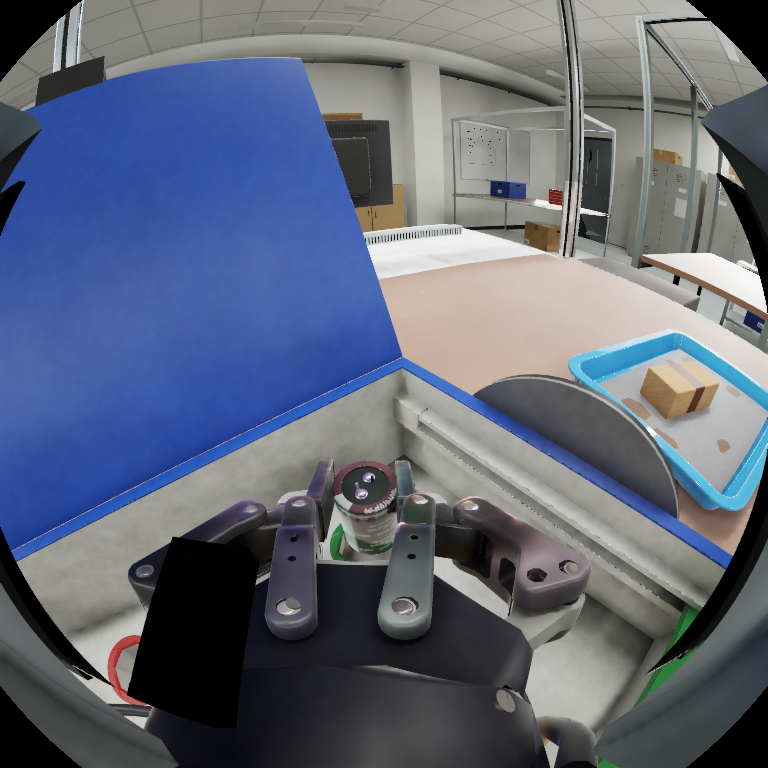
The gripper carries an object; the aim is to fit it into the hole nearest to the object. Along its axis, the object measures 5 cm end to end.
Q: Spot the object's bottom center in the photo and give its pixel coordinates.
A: (372, 531)
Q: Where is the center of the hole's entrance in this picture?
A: (367, 543)
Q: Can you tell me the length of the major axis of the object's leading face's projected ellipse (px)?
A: 54 px
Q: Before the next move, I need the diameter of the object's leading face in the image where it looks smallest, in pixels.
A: 46 px
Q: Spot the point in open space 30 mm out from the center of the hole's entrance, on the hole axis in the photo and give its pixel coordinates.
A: (362, 516)
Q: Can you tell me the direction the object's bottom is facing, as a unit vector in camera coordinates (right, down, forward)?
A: [0.05, 0.80, 0.60]
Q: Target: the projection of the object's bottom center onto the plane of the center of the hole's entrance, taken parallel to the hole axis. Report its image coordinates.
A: (373, 537)
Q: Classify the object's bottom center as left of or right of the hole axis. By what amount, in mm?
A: right, 3.8 mm
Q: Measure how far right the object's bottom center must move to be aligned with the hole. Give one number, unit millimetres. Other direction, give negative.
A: -3.8
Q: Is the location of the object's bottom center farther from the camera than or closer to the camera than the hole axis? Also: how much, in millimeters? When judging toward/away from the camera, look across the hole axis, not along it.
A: farther, 3.6 mm
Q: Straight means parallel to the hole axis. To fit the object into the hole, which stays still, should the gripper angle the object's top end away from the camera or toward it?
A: Angle the top end 2.2 degrees away from the camera.
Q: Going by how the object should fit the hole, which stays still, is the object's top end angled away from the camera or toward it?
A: The top end is angled 2.2 degrees toward the camera.
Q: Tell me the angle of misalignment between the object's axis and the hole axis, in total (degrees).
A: 2.3°
